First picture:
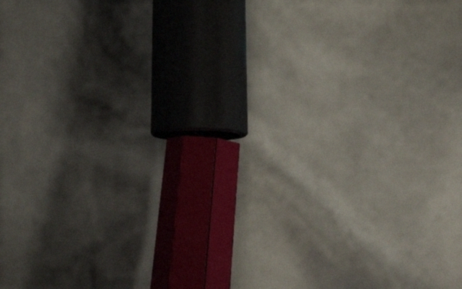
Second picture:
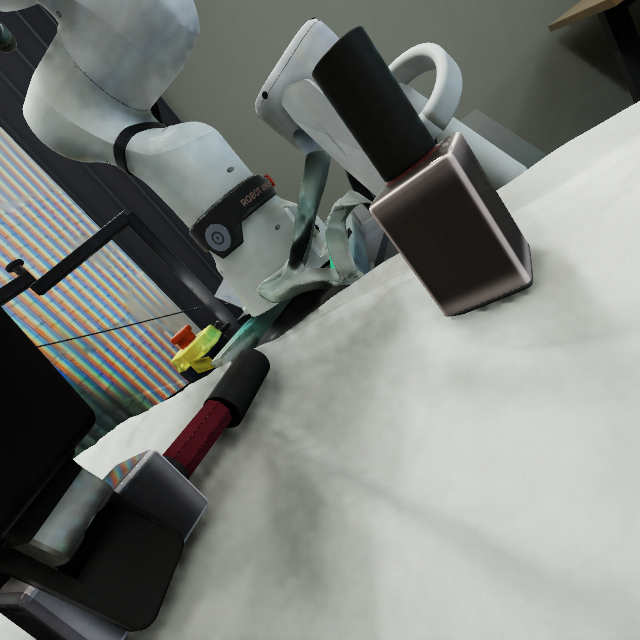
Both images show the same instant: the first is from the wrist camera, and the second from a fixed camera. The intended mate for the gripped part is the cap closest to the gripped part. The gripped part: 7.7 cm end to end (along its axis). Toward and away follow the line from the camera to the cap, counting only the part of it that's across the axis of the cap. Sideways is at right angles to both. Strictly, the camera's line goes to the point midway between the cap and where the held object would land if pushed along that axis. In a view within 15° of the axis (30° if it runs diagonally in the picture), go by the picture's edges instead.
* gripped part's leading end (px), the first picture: x=204, y=143
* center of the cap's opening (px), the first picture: x=200, y=136
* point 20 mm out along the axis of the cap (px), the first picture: x=200, y=252
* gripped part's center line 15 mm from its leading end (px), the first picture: x=196, y=234
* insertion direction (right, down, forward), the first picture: [-0.01, -1.00, 0.10]
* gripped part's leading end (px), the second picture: x=217, y=411
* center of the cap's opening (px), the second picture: x=222, y=413
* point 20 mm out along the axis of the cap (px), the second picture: x=197, y=452
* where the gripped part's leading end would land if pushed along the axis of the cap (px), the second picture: x=219, y=409
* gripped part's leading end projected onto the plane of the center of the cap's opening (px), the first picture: x=204, y=134

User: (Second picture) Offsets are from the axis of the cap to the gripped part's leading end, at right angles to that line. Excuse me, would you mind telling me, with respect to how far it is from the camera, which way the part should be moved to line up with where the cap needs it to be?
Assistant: Farther from the camera

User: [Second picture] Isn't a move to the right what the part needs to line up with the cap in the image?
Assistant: Yes

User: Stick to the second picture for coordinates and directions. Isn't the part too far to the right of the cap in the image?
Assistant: No

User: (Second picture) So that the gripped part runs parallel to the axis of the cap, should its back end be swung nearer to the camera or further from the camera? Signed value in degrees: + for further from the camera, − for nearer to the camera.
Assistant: -4

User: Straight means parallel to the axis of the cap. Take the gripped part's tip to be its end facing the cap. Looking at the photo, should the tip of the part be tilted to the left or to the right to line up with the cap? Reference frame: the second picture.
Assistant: To the left.

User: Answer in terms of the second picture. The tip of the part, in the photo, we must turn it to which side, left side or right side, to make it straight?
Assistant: left

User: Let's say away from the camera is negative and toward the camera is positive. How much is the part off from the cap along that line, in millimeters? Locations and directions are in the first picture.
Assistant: +2.0 mm

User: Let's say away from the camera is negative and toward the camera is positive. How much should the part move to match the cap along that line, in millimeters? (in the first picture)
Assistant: -2.0 mm
